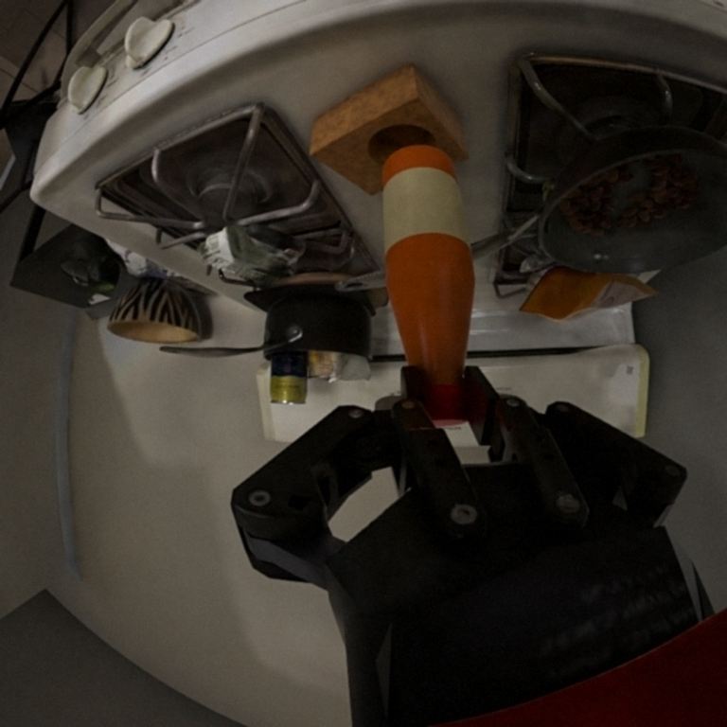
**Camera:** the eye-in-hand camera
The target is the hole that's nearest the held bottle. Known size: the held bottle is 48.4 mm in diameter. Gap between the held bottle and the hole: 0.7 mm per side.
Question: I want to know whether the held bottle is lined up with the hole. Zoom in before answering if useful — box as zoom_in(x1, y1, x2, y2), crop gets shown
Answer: zoom_in(210, 70, 630, 490)
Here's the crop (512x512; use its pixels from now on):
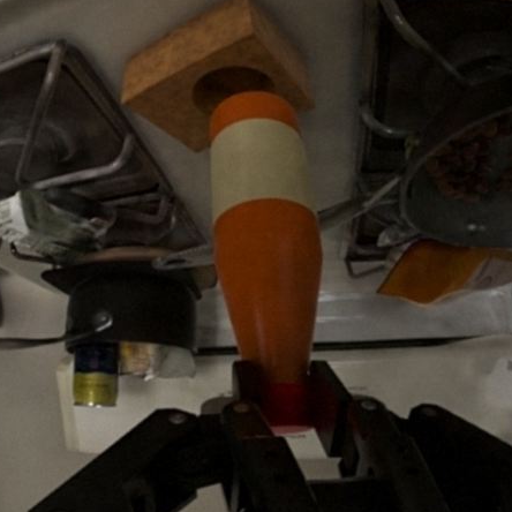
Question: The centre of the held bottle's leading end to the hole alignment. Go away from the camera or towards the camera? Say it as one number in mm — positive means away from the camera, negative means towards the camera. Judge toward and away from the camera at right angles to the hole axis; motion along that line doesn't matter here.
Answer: 0.8
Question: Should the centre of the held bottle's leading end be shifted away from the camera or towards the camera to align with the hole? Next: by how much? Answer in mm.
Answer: Away, 0.8 mm
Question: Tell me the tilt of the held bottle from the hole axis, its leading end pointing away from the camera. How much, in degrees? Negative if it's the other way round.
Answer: 9
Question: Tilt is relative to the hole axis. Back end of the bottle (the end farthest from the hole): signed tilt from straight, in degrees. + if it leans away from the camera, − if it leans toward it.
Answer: -9°
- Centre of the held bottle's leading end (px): (253, 121)
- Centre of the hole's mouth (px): (234, 95)
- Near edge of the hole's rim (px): (231, 66)
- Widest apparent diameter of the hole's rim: 87 px
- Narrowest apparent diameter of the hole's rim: 55 px
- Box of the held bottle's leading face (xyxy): [212, 89, 294, 149]
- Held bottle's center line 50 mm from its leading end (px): (261, 188)
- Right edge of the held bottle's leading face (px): (294, 119)
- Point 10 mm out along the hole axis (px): (235, 108)
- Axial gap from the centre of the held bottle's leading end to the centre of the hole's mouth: 21.2 mm
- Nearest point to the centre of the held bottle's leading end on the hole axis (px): (236, 122)
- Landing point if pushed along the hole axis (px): (250, 94)
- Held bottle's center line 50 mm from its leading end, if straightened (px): (259, 197)
